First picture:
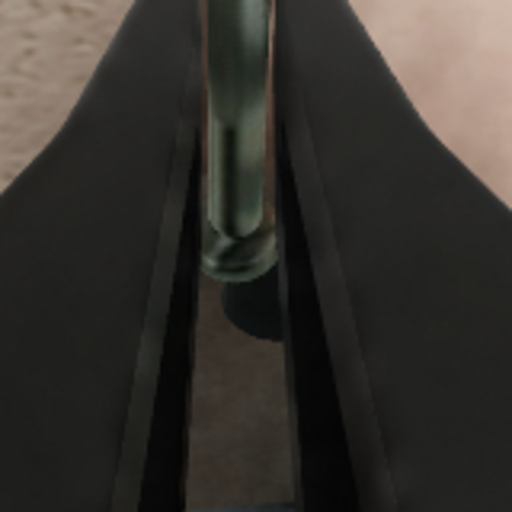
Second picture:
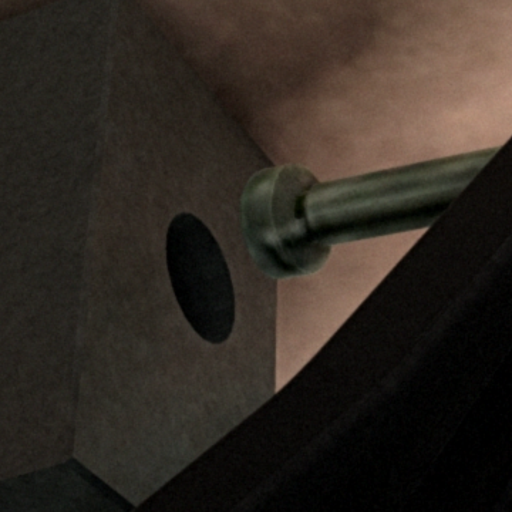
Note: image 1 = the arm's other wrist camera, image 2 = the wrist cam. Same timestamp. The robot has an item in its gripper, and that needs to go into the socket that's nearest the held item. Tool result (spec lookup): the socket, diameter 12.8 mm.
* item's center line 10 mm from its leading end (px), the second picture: (360, 207)
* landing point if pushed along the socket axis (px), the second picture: (169, 256)
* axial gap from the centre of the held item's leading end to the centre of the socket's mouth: 9.9 mm
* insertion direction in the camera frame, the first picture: [-0.02, 0.78, 0.63]
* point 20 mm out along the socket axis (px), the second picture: (393, 217)
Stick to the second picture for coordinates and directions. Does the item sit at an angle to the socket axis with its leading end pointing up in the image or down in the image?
up
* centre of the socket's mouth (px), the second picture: (201, 277)
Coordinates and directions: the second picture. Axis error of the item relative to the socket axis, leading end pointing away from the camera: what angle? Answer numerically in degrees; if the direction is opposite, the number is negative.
11
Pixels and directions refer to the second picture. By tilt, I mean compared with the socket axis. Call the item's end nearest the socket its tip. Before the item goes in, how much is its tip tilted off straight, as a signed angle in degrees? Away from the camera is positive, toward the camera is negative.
+11°
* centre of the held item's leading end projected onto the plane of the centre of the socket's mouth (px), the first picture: (230, 311)
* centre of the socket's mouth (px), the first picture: (275, 301)
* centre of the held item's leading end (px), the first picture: (234, 249)
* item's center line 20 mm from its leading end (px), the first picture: (236, 133)
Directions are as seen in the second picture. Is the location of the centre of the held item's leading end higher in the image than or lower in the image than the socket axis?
higher
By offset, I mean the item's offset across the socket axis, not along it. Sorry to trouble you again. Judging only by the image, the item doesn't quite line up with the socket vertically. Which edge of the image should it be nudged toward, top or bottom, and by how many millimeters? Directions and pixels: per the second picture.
Bottom, 2.8 mm
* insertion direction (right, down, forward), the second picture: [-0.92, 0.30, 0.26]
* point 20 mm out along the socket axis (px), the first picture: (289, 170)
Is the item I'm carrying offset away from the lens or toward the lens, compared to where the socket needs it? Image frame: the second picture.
It's offset toward the lens.
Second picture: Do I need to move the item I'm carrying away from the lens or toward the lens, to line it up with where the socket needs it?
I need to move it away from the lens.
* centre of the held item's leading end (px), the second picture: (265, 225)
